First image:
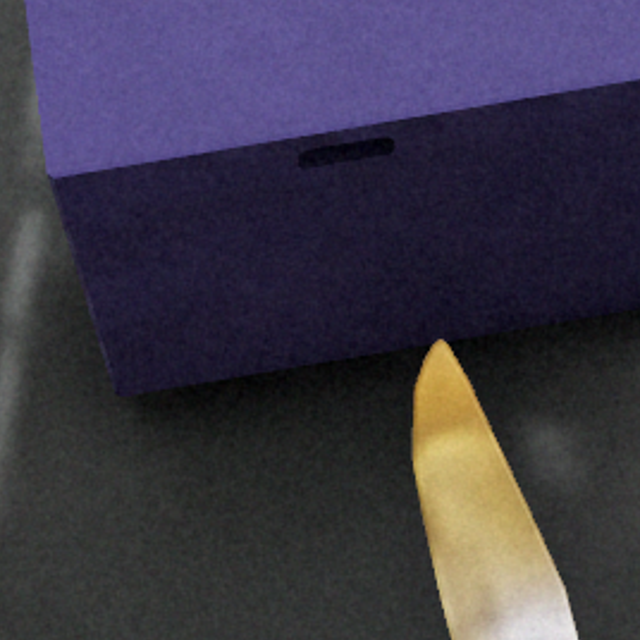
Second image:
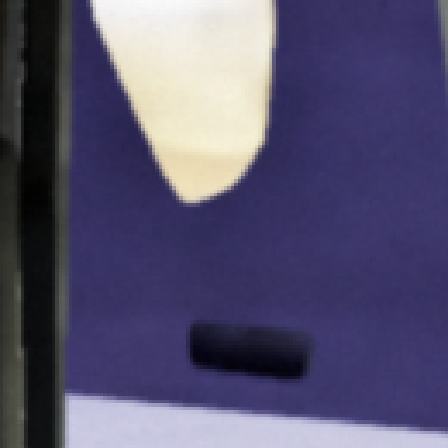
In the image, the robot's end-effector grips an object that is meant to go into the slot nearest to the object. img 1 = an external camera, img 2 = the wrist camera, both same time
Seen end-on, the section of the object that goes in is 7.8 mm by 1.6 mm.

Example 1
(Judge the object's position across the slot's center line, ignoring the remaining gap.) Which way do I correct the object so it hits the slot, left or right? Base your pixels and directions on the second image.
right

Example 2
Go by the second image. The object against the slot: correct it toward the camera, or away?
toward the camera

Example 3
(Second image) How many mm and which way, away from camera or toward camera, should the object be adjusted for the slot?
3 mm toward the camera.
